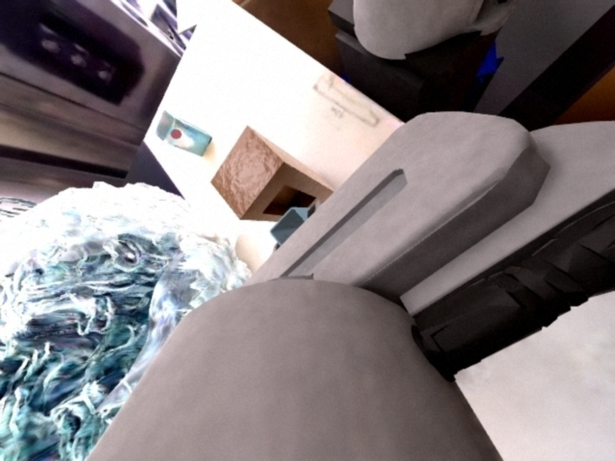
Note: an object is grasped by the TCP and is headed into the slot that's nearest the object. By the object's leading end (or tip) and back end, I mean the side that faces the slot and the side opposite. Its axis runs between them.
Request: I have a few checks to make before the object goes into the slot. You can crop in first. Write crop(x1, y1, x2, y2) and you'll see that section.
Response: crop(230, 140, 350, 260)
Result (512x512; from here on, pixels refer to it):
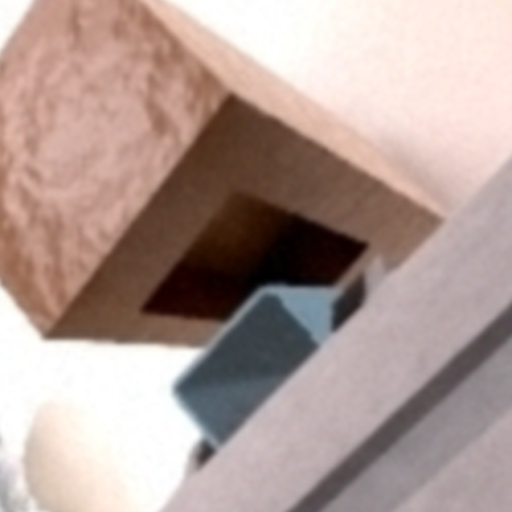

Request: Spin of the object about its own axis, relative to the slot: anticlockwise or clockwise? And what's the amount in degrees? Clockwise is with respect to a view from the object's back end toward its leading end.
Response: 0°

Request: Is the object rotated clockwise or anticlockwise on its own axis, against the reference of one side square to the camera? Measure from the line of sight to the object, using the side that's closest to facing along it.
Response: Anticlockwise

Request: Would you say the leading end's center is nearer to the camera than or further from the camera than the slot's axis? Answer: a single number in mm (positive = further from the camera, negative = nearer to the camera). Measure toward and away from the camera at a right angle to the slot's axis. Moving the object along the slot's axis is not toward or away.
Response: -1.7

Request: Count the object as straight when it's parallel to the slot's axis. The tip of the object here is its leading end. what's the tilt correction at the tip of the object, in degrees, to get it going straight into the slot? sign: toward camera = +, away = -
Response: -6°

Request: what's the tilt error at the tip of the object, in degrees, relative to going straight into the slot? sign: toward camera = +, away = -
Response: +6°

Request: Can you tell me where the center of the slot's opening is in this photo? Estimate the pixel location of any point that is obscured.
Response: [270, 273]

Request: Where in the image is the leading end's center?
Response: [288, 330]

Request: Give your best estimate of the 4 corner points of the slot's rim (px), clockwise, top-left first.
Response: [234, 190], [371, 243], [295, 330], [137, 312]

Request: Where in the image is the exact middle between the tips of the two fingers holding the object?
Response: [313, 371]

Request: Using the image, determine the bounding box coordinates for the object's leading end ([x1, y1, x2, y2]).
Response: [166, 279, 380, 388]

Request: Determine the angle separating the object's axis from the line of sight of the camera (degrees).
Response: 75°

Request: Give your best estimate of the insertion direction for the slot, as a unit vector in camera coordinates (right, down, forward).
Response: [-0.64, -0.71, 0.28]

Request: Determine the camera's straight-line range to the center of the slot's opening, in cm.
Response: 19.4 cm

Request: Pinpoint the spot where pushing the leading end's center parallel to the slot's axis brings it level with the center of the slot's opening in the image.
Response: [250, 287]

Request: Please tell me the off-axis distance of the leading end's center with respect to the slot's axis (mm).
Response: 5.9 mm

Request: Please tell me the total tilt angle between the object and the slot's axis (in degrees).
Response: 7°
